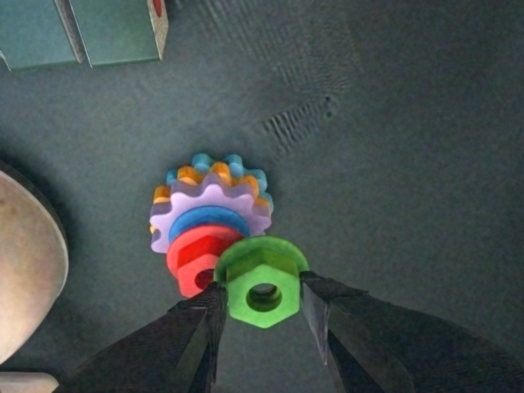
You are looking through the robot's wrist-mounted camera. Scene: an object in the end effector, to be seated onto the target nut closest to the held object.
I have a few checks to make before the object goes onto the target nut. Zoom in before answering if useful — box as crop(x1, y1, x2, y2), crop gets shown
crop(110, 110, 370, 370)
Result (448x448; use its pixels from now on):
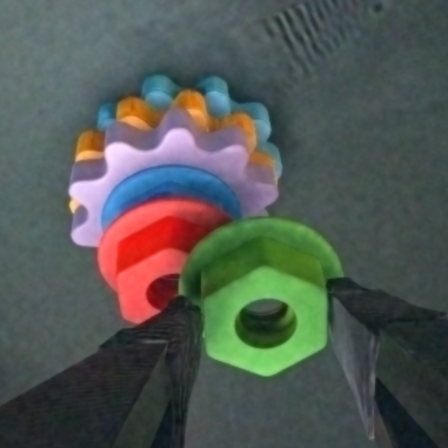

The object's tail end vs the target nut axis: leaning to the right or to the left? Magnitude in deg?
left, 1 degree

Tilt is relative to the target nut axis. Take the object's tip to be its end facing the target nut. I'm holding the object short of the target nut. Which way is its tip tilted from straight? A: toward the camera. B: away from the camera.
B

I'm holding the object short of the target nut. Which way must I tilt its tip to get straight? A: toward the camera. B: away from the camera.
A

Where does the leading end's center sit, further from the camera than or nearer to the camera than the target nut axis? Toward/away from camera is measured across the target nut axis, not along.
nearer

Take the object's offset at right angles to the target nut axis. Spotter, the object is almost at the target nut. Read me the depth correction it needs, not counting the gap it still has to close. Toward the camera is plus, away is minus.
-6.1 mm
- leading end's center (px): (261, 284)
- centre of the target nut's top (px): (174, 294)
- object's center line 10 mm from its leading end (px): (264, 314)
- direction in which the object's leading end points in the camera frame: [-0.08, -0.44, 0.90]
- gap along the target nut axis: 4.7 mm
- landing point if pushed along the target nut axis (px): (258, 268)
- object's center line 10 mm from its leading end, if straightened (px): (266, 321)
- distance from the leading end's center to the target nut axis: 19.7 mm
